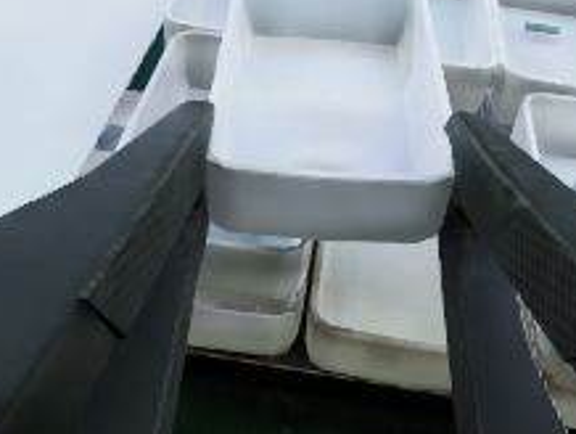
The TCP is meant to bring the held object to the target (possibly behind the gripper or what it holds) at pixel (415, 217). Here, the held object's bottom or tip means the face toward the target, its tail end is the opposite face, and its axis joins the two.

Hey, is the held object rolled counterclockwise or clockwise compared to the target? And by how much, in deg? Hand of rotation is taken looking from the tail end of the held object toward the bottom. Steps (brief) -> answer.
Across its bottom, its midline runs from (232,123) to (412,136)
Matched to the target, that would run from (234,117) to (412,142)
So it's rolled about 6° counterclockwise
=> 6° counterclockwise

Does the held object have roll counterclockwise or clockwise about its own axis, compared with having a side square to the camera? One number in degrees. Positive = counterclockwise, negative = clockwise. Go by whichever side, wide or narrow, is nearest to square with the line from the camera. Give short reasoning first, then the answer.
Across its bottom, its midline runs from (232,123) to (412,136)
Square to the camera, that would run from (233,119) to (412,140)
So it's rolled about 4° counterclockwise
=> 4

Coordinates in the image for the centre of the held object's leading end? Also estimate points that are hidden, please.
(323,129)

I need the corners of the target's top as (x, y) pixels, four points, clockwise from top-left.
(335,110), (496,135), (526,367), (303,330)

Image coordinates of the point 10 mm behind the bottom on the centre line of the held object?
(327,88)

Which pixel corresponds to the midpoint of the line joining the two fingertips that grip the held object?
(329,136)

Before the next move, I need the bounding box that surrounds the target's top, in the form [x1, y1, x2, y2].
[303, 110, 526, 367]

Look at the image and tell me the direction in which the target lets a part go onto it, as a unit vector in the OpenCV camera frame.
[-0.10, 0.81, 0.58]

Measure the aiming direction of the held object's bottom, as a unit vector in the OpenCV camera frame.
[-0.08, 0.82, 0.57]

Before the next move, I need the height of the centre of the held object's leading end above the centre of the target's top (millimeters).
22.5

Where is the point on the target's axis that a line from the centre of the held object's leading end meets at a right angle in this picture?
(436,138)

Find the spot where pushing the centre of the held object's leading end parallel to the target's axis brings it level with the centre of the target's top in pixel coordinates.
(311,209)

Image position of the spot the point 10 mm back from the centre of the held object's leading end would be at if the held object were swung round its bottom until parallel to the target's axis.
(328,89)

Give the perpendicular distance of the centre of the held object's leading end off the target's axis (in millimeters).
21.8
